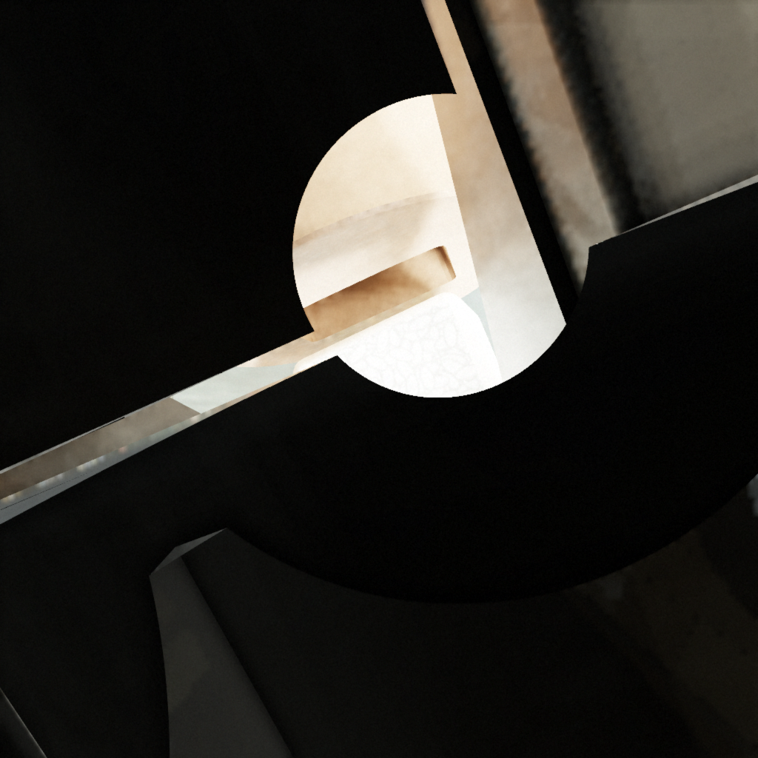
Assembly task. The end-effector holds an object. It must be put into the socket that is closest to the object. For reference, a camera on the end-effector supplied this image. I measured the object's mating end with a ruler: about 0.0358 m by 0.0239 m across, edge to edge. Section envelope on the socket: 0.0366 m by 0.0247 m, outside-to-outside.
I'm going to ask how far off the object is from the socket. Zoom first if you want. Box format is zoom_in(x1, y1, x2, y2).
zoom_in(190, 160, 540, 510)
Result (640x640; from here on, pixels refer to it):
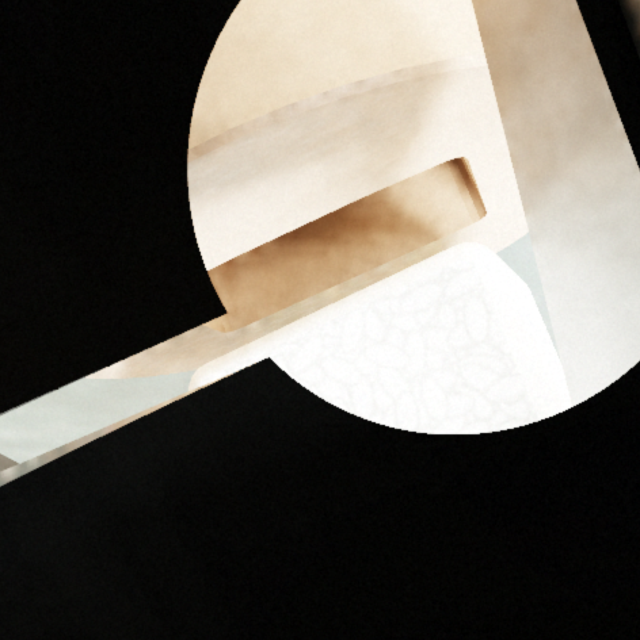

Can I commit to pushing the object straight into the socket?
No. Turn the object 6.2 degrees clockwise, as seen from its back end. Then slide it straight in.

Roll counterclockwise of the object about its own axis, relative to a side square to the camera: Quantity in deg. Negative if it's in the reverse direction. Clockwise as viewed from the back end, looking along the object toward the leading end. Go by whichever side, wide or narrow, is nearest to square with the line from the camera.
15.2

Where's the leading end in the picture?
(356, 317)

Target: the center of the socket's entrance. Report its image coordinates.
(328, 255)

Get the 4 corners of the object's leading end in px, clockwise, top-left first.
(178, 371), (475, 227), (515, 268), (268, 383)

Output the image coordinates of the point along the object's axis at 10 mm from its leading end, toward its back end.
(388, 399)

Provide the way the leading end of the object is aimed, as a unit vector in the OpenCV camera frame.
[-0.35, -0.92, 0.16]

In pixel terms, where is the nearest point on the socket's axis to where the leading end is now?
(353, 319)

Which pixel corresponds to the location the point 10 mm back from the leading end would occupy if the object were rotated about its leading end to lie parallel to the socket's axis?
(388, 399)

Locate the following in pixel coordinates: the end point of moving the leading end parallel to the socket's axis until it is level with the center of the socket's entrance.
(331, 253)
